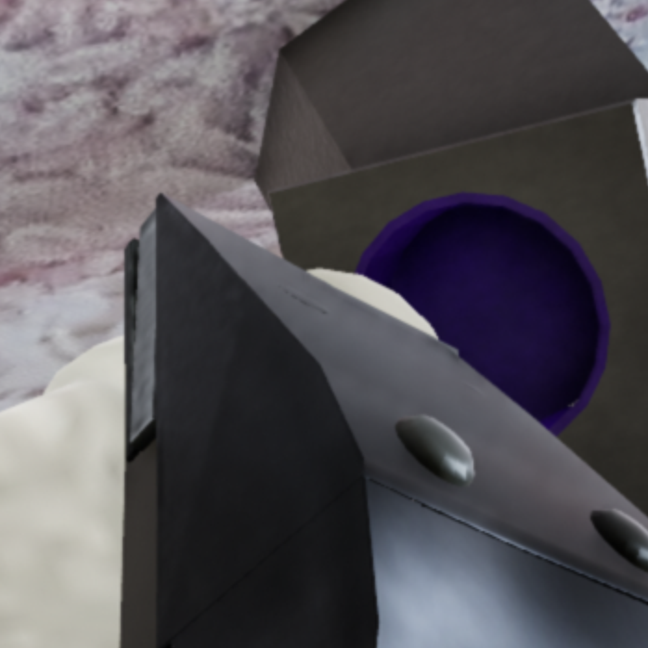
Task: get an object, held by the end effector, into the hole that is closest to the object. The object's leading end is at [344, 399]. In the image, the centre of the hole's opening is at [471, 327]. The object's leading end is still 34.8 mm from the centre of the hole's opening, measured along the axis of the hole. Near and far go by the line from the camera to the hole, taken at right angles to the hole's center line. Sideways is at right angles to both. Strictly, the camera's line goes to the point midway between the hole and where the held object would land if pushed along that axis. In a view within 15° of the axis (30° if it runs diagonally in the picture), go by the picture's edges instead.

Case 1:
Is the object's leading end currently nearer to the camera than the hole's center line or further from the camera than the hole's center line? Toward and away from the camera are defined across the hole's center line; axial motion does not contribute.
Further
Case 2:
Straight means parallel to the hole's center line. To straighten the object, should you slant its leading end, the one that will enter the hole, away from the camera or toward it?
away
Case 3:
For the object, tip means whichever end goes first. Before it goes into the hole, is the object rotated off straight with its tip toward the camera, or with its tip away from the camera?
It's rotated with its tip toward the camera.
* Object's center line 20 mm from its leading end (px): [224, 466]
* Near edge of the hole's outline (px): [581, 265]
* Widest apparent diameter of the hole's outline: 250 px
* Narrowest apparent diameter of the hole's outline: 239 px
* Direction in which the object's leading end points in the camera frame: [0.56, -0.23, 0.79]
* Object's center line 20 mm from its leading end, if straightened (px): [258, 448]
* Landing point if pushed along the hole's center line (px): [445, 342]
